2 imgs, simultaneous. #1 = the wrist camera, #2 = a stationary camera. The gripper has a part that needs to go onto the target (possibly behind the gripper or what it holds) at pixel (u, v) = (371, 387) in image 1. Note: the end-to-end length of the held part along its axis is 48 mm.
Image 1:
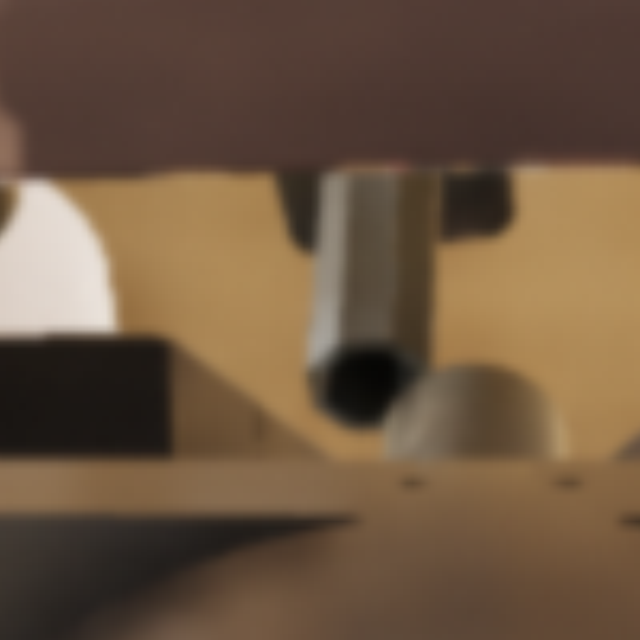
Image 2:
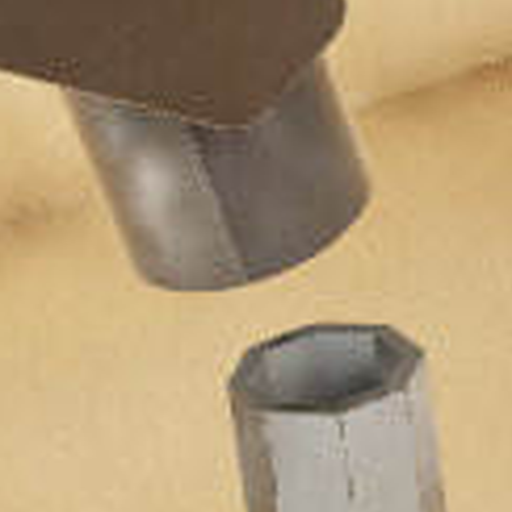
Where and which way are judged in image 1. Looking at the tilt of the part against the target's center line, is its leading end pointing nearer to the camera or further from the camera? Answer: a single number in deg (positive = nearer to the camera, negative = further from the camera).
-12
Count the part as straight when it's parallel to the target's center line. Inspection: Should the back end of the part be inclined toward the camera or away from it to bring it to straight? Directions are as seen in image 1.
The back end should be inclined 12° away from the camera.
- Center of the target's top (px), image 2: (325, 367)
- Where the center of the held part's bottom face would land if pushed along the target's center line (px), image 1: (474, 388)
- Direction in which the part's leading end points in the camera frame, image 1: [-0.02, -0.56, 0.83]
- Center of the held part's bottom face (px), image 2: (247, 213)
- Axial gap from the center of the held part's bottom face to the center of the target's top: 7 mm
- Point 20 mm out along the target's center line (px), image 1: (364, 541)
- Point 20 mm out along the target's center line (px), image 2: (286, 92)
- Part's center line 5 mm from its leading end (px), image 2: (223, 152)
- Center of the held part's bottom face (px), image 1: (474, 441)
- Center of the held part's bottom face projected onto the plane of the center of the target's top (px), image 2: (262, 309)
